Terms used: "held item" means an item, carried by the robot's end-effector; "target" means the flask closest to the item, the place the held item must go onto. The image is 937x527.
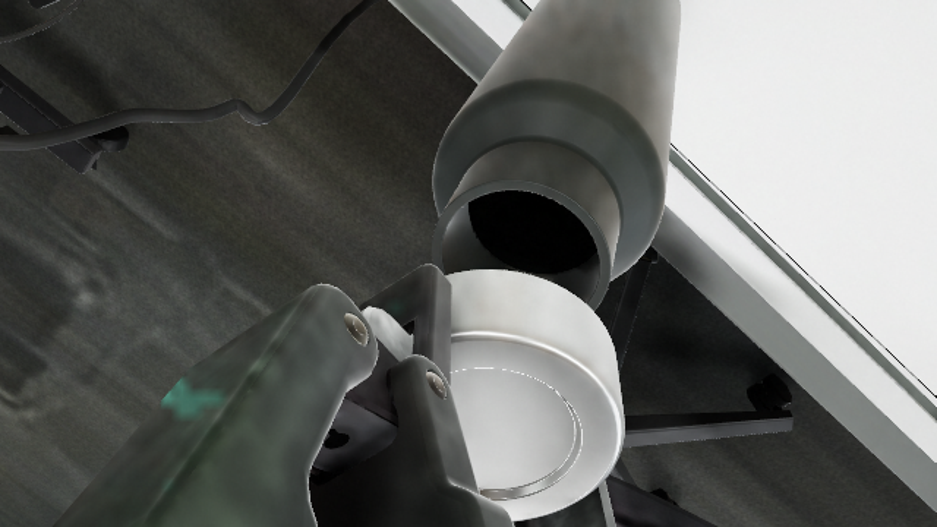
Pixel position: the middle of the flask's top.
(519, 263)
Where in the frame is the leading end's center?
(492, 368)
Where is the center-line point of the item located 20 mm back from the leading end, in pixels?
(488, 432)
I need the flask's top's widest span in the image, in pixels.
183 px
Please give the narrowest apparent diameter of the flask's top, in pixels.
153 px
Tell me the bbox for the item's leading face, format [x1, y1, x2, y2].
[372, 267, 616, 453]
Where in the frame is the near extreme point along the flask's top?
(547, 185)
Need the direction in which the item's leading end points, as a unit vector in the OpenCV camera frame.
[0.07, -0.56, 0.83]
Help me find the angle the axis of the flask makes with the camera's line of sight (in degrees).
33 degrees
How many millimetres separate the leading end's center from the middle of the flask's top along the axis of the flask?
36.0 mm
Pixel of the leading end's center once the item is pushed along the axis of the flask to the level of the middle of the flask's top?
(522, 285)
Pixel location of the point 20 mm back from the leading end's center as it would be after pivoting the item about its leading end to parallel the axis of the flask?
(471, 427)
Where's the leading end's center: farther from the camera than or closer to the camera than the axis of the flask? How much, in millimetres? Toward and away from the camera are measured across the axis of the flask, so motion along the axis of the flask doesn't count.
Farther, 6.3 mm
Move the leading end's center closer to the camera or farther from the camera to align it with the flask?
Closer
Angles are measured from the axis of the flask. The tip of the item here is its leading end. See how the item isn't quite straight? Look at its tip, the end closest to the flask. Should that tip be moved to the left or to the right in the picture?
Right
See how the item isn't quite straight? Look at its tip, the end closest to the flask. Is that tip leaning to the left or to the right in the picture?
Left
